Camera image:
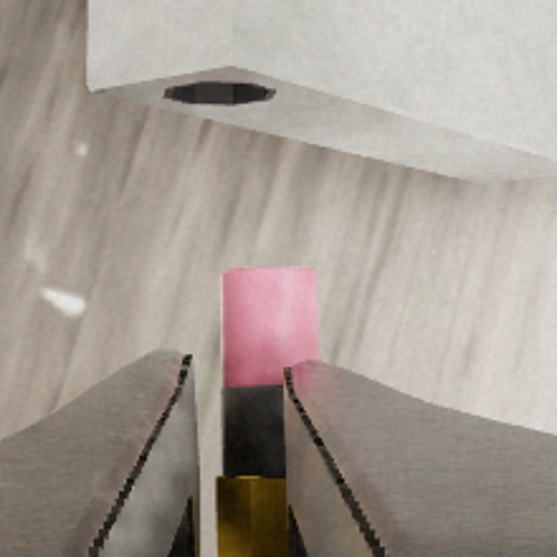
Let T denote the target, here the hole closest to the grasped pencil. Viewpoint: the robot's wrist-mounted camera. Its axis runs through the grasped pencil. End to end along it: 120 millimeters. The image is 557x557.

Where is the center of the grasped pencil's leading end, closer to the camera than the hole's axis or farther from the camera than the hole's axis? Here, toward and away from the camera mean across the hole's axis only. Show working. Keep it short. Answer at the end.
Leading end at [267, 270], hole at [219, 94]
Gap along the axis ≈ 16.3 mm
Pushed straight in, it lands at [265, 73]
Its miss has a component of 20.3 px closer to the camera
Scale that way ≈ 2.52 px/mm
Offset = 20.3 / 2.52 = 8.1 mm
Answer: Closer

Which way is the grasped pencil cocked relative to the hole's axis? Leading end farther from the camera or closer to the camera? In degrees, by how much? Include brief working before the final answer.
Leading end at [267, 270]
20 mm back along its center line: [273, 525]
If it were straight, that would be at [269, 525]
The difference has a component of 0.3 px closer to the camera
At about 1.26 px/mm, that's 0.3 / 1.26 = 0.2 mm
Its rear end leans asin(0.2 / 20) = 1° that way, so its leading end points farther from the camera
Answer: Farther, 1 deg
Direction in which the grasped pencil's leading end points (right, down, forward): [-0.03, -0.98, 0.17]
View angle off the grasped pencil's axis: 84 deg
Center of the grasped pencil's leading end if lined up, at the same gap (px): [220, 278]
